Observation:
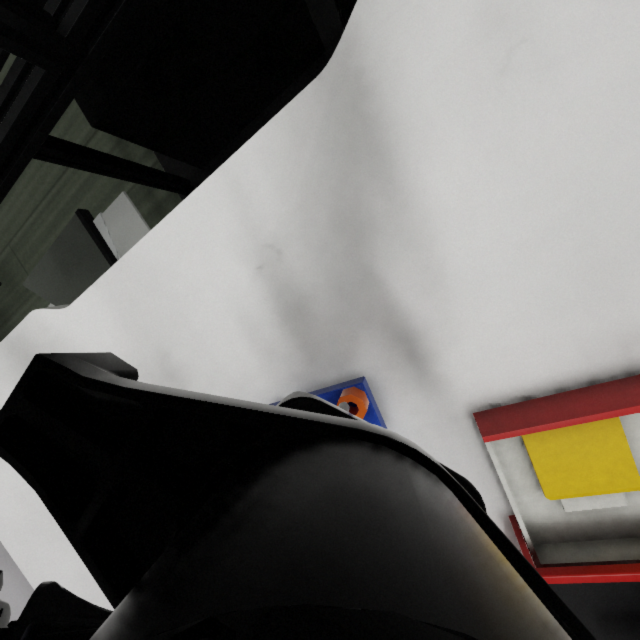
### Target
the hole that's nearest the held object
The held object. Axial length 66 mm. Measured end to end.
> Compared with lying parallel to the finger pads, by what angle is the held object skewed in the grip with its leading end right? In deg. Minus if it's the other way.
0.0

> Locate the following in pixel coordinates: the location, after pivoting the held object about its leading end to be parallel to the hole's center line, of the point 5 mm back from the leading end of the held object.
[343, 408]

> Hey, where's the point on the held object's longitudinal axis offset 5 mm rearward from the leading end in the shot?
[343, 408]

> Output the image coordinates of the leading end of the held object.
[344, 403]

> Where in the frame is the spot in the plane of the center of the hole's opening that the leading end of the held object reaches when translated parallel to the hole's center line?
[348, 395]

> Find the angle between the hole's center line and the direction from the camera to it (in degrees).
32.5

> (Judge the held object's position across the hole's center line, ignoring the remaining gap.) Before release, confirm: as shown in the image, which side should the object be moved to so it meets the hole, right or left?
Right

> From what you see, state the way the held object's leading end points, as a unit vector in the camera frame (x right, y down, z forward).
[0.24, -0.24, 0.94]

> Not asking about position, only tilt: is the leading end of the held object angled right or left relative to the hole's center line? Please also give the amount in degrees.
Can't tell exactly from this view: probably between 23.0° left and 6.0° right. I'd look again from closer, or from another side.

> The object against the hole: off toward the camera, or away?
toward the camera

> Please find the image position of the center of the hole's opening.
[351, 408]

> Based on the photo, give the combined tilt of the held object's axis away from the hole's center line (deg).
3.1
